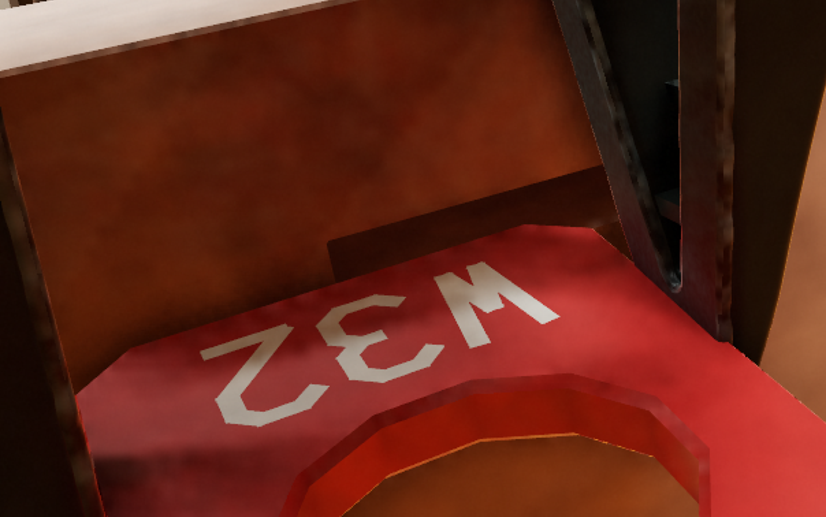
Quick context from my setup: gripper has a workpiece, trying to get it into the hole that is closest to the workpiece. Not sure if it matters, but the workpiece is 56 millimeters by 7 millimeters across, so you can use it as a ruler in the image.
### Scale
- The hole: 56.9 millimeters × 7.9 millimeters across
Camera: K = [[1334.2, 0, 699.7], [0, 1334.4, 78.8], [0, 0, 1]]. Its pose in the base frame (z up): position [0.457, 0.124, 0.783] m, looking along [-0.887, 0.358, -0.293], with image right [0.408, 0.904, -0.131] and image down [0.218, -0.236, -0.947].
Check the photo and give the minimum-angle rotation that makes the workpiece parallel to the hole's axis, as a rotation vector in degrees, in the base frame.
[0, -5, -6]
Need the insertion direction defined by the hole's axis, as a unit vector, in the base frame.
[-1.00, 0.00, 0.00]
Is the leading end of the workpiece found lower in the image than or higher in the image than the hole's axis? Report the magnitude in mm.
5.6 mm lower
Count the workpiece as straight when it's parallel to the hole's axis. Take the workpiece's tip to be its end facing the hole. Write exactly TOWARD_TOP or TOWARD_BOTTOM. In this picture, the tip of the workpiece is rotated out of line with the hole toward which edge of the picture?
TOWARD_TOP
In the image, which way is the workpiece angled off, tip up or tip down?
Tip up
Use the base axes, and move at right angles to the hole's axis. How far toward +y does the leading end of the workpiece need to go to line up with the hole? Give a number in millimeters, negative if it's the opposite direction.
28.7
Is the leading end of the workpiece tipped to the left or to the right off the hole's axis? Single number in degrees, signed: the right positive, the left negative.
-6
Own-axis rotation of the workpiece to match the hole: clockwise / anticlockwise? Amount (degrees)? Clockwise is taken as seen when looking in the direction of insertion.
1° anticlockwise
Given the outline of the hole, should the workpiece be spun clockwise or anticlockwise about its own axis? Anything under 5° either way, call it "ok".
ok
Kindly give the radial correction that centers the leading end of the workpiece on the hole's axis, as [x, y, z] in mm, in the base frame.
[0.0, 28.7, 1.5]
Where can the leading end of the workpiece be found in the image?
(345, 308)
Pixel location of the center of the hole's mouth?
(564, 206)
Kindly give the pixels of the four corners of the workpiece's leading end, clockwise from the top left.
(113, 352), (535, 219), (542, 271), (128, 410)
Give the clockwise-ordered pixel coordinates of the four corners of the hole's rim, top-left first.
(325, 241), (765, 118), (772, 175), (340, 303)
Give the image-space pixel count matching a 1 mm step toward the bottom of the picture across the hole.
7.7
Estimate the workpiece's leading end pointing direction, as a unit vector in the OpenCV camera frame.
[-0.50, -0.27, 0.82]
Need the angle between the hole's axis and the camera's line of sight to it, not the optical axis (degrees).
26
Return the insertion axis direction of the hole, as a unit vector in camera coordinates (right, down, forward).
[-0.41, -0.22, 0.89]
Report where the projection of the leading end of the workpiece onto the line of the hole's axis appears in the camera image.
(585, 225)
